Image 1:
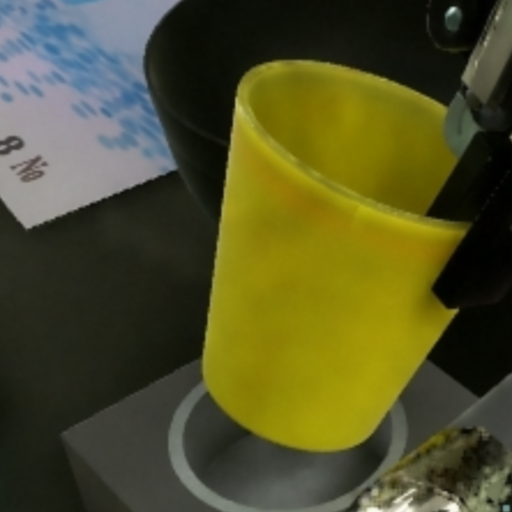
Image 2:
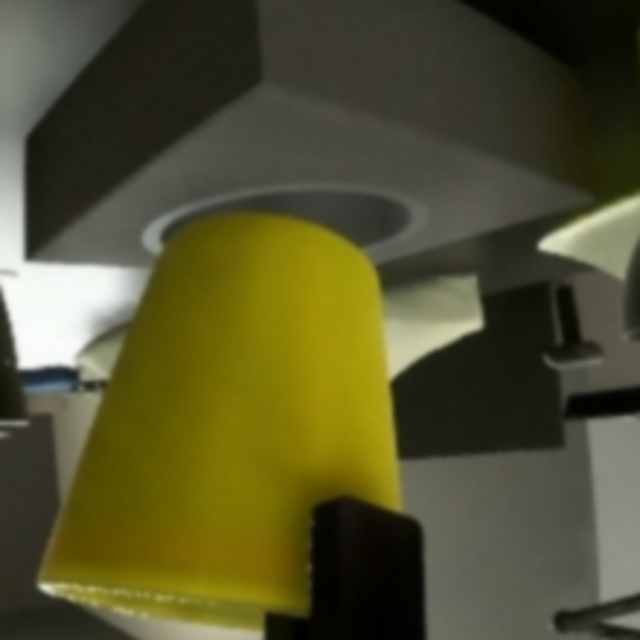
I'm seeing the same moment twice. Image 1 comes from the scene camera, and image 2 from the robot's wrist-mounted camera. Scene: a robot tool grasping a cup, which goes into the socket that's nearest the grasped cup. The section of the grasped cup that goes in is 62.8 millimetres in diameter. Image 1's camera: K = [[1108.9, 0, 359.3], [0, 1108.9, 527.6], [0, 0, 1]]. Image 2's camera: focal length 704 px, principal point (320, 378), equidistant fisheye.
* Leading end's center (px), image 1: (290, 392)
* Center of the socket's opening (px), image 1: (287, 430)
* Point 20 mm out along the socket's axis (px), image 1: (281, 381)
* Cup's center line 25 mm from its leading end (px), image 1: (317, 324)
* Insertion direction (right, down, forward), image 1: [0.03, 0.64, 0.77]
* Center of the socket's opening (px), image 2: (286, 232)
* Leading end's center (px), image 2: (268, 275)
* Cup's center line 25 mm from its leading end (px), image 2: (255, 367)
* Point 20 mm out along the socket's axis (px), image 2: (293, 309)
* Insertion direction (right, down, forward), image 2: [-0.09, -0.99, 0.06]
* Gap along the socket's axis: 11.0 mm
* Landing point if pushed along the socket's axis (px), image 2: (265, 233)
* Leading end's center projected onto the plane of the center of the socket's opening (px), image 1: (293, 418)
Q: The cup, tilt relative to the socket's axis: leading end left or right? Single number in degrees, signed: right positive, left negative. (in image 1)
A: -22
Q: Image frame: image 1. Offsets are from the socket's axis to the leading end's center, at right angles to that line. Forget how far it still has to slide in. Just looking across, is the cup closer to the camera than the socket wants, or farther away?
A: farther away
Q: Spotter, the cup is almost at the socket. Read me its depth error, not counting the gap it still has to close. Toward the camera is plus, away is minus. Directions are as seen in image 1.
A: -4.9 mm
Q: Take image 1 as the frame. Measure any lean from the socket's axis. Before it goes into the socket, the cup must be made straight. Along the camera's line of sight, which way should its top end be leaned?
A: Toward the camera
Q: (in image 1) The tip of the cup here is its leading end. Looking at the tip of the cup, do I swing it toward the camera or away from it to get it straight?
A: Away
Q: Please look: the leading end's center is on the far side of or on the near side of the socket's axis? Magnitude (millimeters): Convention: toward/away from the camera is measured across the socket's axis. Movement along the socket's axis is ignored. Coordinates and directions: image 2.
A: 0.6 mm to the near side
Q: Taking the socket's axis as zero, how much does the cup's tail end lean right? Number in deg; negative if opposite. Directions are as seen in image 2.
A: -11
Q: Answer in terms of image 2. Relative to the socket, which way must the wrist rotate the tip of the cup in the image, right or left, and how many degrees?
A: Left, 11 degrees
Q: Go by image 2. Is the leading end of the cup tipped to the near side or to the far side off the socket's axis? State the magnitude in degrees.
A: 20° to the far side
